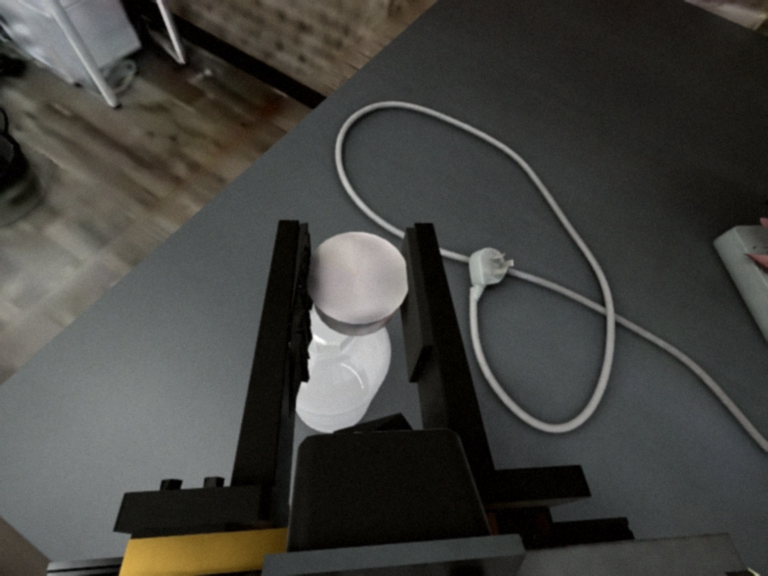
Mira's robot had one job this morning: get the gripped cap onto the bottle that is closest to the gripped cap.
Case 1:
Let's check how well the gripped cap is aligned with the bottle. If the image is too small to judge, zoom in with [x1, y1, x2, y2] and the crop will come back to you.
[290, 210, 450, 370]
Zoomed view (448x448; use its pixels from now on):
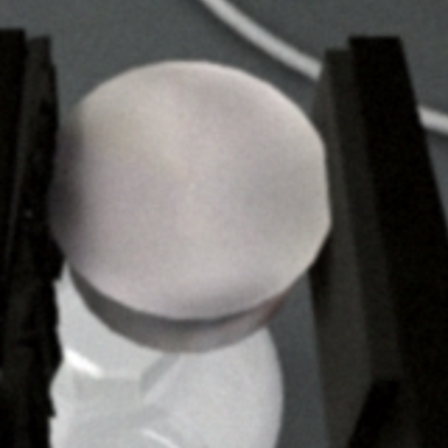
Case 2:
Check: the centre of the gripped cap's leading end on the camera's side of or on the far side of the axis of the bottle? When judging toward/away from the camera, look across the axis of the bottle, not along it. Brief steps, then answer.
Leading end at [185, 240], bottle at [107, 302]
Gap along the axis ≈ 32.1 mm
Pushed straight on, it lands at [175, 322]
Its miss has a component of 18.9 px towards the camera
Scale that way ≈ 5.87 px/mm
Offset = 18.9 / 5.87 = 3.2 mm
Answer: camera's side
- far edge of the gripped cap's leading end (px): [185, 138]
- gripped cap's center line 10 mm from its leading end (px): [188, 207]
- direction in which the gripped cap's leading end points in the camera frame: [-0.11, 0.44, 0.89]
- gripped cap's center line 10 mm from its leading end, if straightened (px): [188, 207]
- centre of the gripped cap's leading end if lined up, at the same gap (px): [102, 216]
